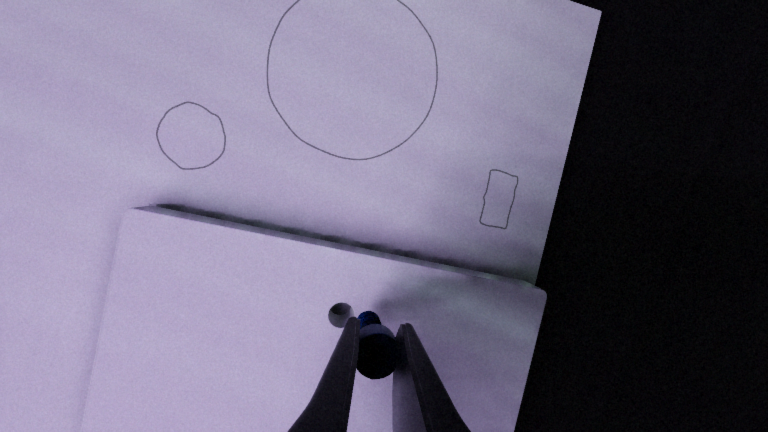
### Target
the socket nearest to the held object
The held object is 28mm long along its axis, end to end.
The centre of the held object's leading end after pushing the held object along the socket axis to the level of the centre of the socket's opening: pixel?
(365, 313)
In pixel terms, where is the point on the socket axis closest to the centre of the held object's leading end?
(342, 324)
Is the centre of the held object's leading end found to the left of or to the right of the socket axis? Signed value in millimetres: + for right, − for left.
8.2
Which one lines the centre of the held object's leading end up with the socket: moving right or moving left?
left
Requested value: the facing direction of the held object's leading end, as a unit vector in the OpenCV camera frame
[-0.13, -0.05, 0.99]
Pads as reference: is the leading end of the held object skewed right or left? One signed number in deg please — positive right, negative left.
-4.7
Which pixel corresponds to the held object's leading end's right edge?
(379, 319)
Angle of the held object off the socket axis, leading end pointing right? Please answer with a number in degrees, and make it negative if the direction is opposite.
0.4
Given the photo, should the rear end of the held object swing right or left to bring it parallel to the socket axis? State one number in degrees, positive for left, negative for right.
-0.4
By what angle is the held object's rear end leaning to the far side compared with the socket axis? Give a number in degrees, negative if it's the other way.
-1.6
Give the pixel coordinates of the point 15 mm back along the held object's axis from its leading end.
(372, 338)
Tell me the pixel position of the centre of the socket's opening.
(341, 315)
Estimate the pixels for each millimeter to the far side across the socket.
2.8
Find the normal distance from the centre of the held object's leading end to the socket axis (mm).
8.3 mm
